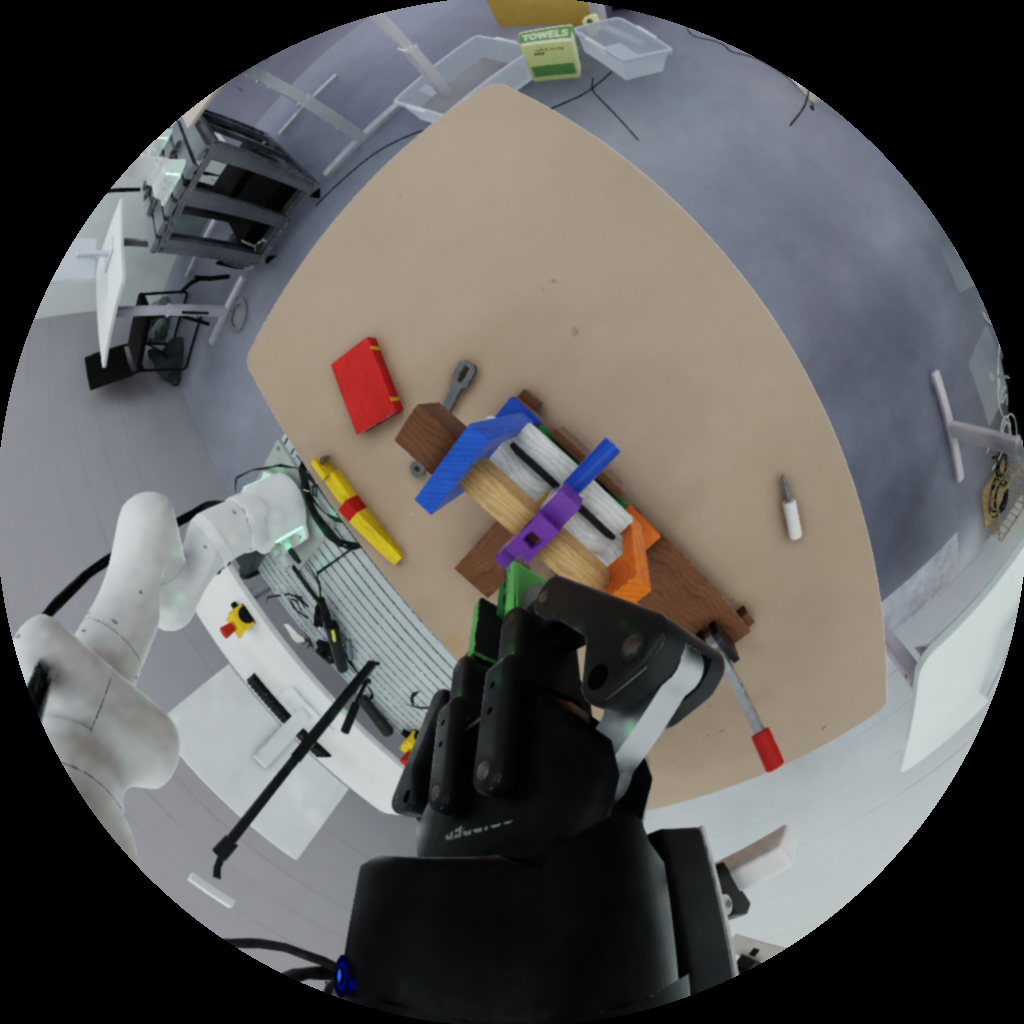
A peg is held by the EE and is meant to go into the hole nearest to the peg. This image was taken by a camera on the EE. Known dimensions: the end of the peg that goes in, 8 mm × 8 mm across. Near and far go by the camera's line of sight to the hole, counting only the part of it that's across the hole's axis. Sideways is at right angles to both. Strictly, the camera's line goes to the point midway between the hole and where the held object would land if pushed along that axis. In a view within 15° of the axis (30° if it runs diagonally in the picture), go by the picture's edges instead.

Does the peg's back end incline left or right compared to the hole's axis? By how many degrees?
Hard to tell from this view: somewhere between 8° left and 27° right. A closer look or another angle would help.
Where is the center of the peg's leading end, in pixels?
[519, 560]
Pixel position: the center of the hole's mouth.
[531, 540]
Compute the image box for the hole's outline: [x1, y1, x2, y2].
[521, 531, 541, 549]
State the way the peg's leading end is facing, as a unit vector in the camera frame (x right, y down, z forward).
[0.03, -0.38, 0.92]
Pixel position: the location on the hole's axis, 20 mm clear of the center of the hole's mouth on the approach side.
[524, 553]
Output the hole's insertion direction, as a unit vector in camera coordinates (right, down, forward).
[0.27, -0.32, 0.91]
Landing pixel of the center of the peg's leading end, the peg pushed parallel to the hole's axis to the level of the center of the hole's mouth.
[531, 540]
